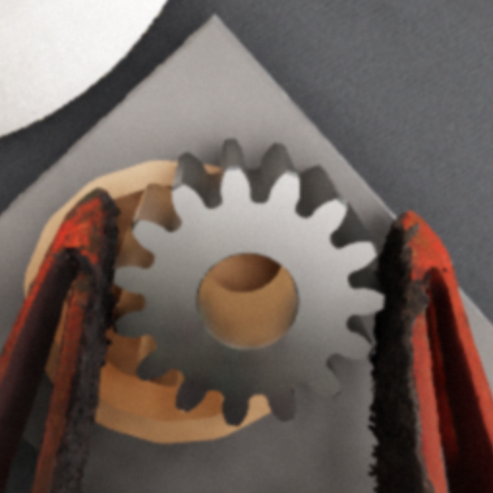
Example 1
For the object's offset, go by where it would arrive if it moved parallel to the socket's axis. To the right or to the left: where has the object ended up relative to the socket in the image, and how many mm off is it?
To the right, 12.3 mm
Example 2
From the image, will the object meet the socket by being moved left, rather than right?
Yes
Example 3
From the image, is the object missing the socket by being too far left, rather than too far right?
No
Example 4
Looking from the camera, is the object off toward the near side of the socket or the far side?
Near side
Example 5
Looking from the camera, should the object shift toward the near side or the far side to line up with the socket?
Far side
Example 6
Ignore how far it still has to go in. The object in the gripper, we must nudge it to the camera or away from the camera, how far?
Away from the camera, 12.4 mm.
